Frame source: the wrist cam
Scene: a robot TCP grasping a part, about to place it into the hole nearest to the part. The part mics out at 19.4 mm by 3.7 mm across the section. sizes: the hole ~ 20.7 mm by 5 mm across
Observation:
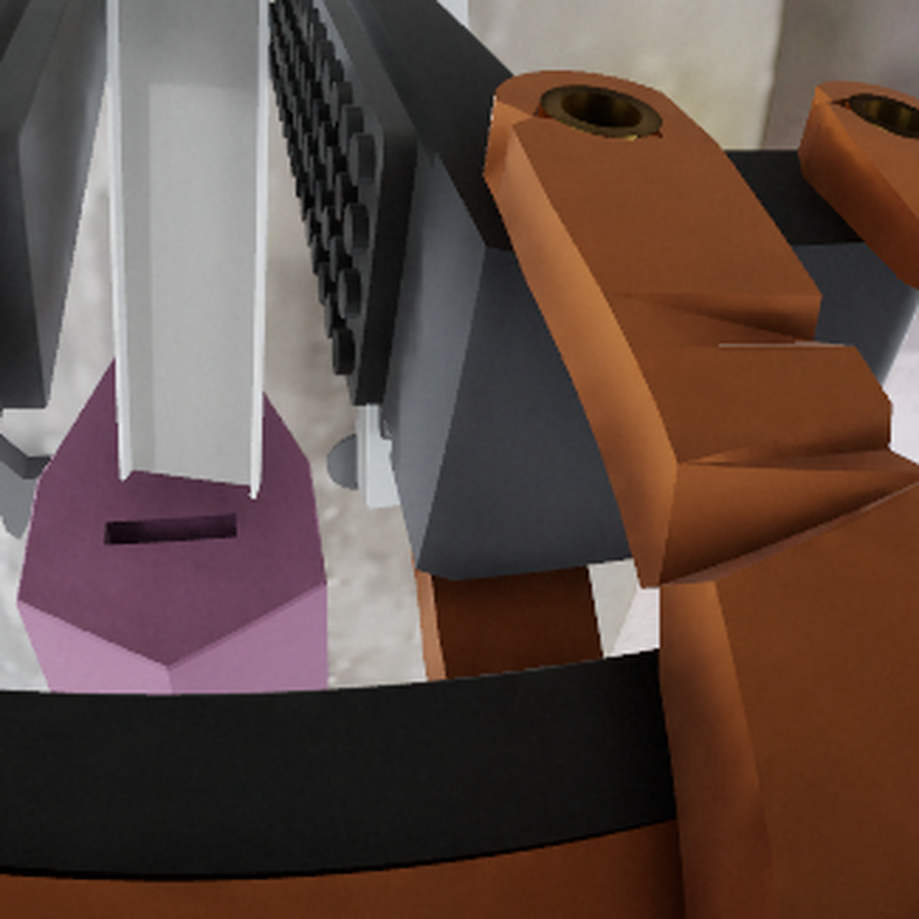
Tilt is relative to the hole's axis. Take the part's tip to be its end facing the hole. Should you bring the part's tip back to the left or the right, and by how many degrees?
The right, 7°
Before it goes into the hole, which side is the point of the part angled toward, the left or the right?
It's angled toward the left.
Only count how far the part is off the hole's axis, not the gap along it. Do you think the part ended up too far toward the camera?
Yes
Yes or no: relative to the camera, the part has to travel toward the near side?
No
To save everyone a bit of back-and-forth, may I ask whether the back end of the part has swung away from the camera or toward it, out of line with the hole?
Away
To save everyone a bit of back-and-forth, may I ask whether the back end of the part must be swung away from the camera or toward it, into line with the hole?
Toward
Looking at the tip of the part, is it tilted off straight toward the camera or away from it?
Toward
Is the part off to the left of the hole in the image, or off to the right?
It's off to the right.
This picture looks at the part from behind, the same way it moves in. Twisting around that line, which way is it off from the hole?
Clockwise.
